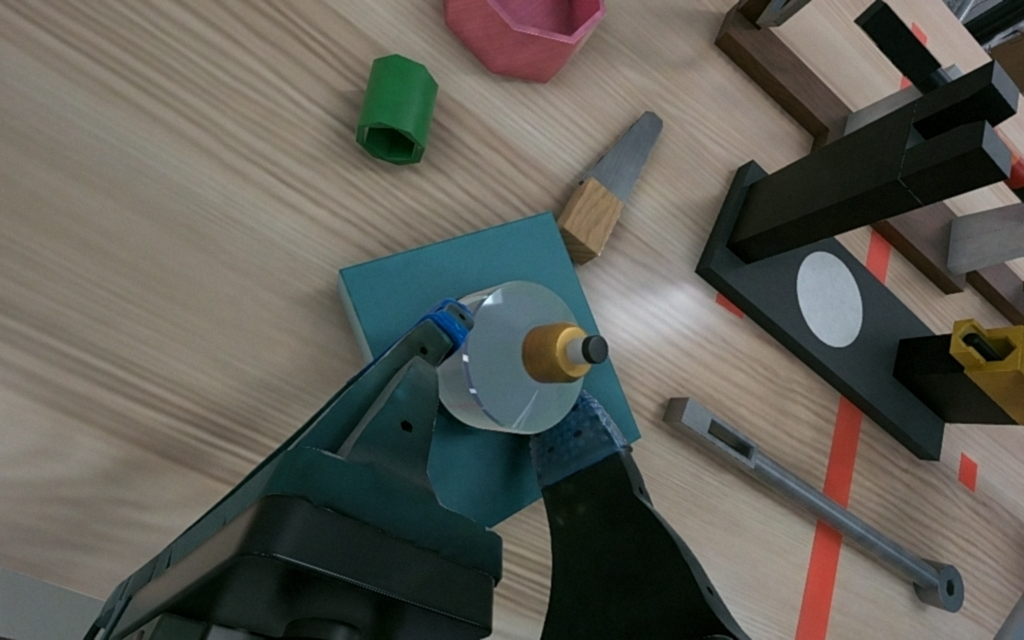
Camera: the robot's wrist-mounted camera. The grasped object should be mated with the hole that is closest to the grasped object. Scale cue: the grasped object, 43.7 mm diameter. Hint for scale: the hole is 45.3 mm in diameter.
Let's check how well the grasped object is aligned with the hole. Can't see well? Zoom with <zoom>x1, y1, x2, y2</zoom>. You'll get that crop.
<zoom>400, 240, 670, 510</zoom>
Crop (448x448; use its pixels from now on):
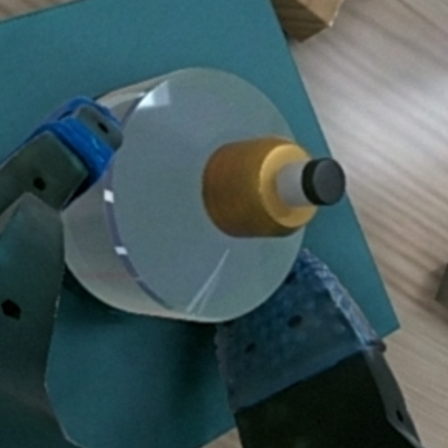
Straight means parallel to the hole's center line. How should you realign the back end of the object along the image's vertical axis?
Tilt it up
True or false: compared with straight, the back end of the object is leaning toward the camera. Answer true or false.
false
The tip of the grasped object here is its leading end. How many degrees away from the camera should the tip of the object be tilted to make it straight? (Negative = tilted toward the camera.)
12°
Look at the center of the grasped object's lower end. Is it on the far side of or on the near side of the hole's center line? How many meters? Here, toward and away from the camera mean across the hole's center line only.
0.0001 m to the far side
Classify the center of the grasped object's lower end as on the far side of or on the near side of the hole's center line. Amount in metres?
0.0001 m to the far side
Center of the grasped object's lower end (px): [149, 198]
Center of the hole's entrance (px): [139, 200]
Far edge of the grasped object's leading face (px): [232, 173]
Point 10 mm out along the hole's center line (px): [157, 195]
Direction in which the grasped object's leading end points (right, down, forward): [-0.58, 0.12, 0.80]
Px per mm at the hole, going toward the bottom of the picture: 5.0
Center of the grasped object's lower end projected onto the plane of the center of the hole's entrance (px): [140, 200]
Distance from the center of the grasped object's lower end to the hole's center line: 0.0001 m
